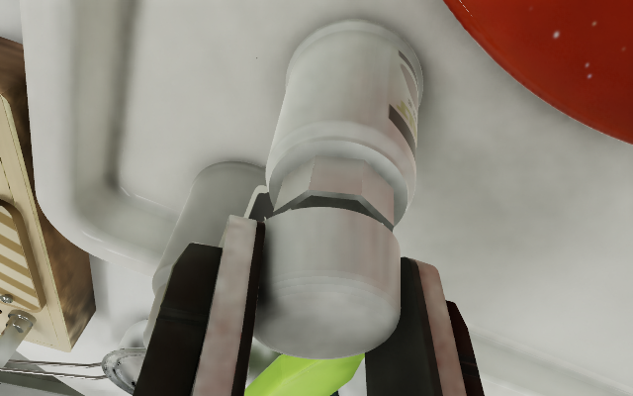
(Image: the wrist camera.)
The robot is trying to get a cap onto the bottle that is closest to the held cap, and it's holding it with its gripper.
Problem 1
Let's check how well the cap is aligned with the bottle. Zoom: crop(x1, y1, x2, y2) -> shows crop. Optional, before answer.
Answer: crop(190, 80, 450, 340)
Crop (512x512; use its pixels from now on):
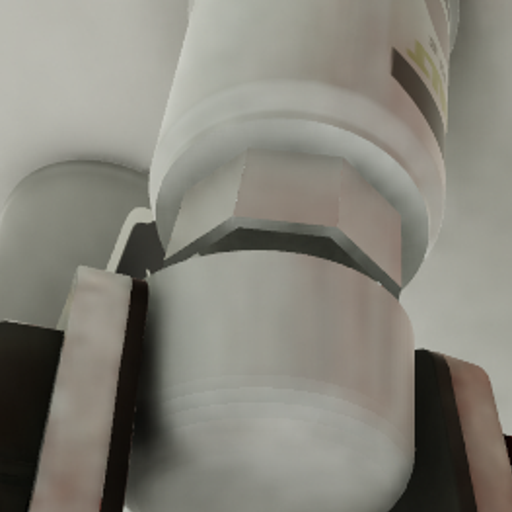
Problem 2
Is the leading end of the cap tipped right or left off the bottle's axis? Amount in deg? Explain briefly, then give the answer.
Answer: Leading end at [258, 353]
10 mm back along its center line: [257, 441]
If it were straight, that would be at [244, 436]
The difference has a component of 13.6 px right
At about 10.49 px/mm, that's 13.6 / 10.49 = 1.3 mm
Its tail end leans asin(1.3 / 10) = 7° that way, so its leading end points left
So: 7° left
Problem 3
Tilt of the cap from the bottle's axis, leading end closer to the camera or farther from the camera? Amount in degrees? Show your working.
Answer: Leading end at [258, 353]
10 mm back along its center line: [257, 441]
If it were straight, that would be at [244, 436]
The difference has a component of 3.9 px farther from the camera
At about 5.89 px/mm, that's 3.9 / 5.89 = 0.7 mm
Its tail end leans asin(0.7 / 10) = 4° that way, so its leading end points closer to the camera
So: 4° closer
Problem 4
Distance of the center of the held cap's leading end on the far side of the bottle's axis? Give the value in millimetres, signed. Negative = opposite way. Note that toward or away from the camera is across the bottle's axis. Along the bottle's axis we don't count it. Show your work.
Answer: Leading end at [258, 353], bottle at [278, 307]
Gap along the axis ≈ 4.9 mm
Pushed straight on, it lands at [264, 318]
Its miss has a component of 13.6 px farther from the camera
Scale that way ≈ 6.21 px/mm
Offset = 13.6 / 6.21 = 2.2 mm
So: 2.2
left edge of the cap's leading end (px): [103, 345]
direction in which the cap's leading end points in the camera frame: [0.01, -0.73, 0.69]
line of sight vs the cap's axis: 55°
